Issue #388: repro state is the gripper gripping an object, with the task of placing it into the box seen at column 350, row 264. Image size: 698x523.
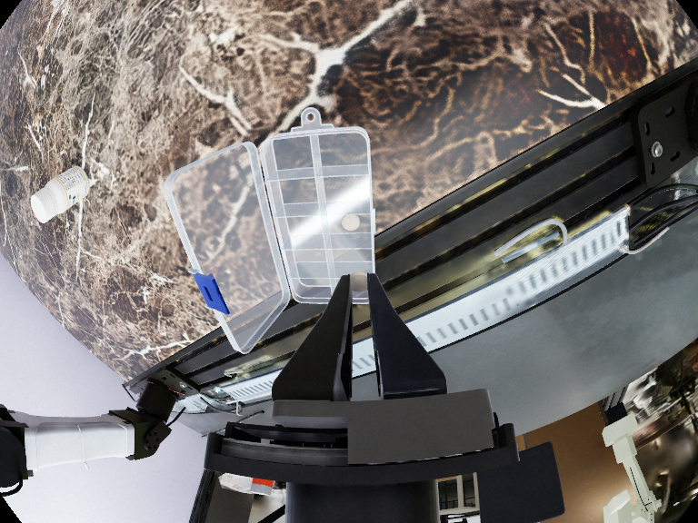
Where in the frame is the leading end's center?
(359, 279)
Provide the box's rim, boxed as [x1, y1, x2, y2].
[325, 248, 372, 278]
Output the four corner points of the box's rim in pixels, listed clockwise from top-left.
(325, 249), (371, 248), (372, 277), (330, 278)
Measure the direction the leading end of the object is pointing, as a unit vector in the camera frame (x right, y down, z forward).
[0.00, -0.59, 0.81]
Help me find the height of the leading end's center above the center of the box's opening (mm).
36.4 mm
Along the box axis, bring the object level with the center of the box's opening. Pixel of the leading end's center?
(362, 242)
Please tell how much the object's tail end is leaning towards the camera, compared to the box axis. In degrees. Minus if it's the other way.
+1
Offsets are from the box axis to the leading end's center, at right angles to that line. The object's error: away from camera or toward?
Toward the camera.
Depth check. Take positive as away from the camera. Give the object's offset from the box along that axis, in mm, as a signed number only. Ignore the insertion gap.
-18.2
